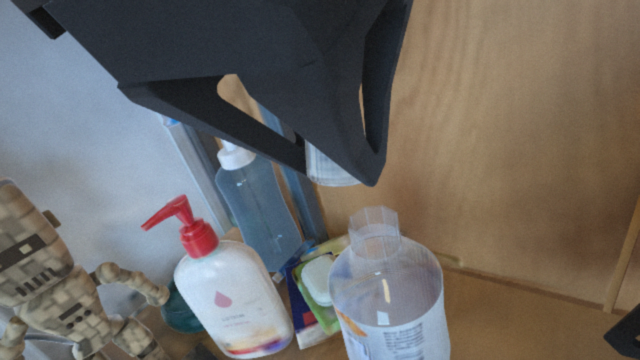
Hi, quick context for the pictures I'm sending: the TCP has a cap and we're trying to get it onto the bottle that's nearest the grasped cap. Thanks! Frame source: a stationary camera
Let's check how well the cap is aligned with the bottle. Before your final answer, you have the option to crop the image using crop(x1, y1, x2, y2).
crop(270, 130, 420, 280)
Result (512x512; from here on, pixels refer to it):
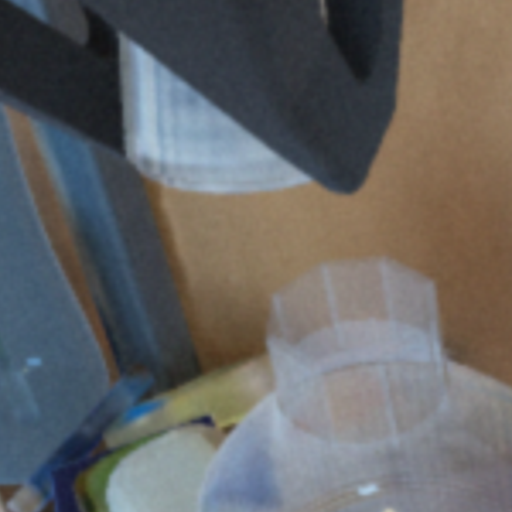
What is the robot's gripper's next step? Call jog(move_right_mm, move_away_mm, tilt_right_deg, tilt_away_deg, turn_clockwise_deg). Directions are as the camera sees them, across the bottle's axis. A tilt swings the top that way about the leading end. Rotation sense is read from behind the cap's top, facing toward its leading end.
jog(9.5, -4.1, -10, -13, 0)
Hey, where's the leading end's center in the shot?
(242, 160)
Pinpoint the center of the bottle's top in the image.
(350, 309)
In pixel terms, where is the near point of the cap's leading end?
(250, 195)
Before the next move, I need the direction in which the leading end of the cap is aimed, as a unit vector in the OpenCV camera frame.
[0.07, 0.95, 0.31]
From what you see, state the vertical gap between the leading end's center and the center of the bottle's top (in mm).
24 mm
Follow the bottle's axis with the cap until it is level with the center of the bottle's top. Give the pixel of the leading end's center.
(277, 305)
